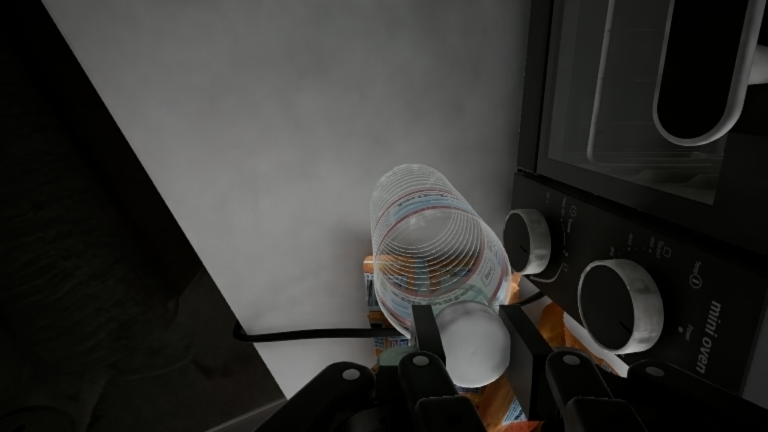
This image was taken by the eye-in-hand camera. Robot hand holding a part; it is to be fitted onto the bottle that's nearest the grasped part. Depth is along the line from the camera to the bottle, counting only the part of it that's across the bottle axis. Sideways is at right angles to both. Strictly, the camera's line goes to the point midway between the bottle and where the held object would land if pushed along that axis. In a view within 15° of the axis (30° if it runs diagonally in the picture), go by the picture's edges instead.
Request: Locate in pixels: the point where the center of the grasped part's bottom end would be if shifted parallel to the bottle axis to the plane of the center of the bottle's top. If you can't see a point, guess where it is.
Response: (458, 318)
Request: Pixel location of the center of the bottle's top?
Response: (459, 318)
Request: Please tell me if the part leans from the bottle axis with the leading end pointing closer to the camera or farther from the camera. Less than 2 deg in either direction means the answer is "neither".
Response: Farther
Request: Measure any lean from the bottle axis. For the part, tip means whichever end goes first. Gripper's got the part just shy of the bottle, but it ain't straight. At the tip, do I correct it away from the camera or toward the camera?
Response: Toward
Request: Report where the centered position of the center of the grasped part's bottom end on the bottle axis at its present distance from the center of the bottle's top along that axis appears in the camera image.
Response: (466, 336)
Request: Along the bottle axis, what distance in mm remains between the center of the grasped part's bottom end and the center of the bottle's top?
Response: 13.1 mm
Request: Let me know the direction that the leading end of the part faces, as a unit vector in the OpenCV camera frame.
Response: [-0.02, -0.18, 0.98]
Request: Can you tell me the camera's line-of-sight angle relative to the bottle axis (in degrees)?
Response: 32 deg
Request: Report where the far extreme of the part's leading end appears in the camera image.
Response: (479, 369)
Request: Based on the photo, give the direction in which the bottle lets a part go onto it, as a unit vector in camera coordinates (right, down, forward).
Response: [-0.05, -0.28, 0.96]
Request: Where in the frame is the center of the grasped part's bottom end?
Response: (466, 336)
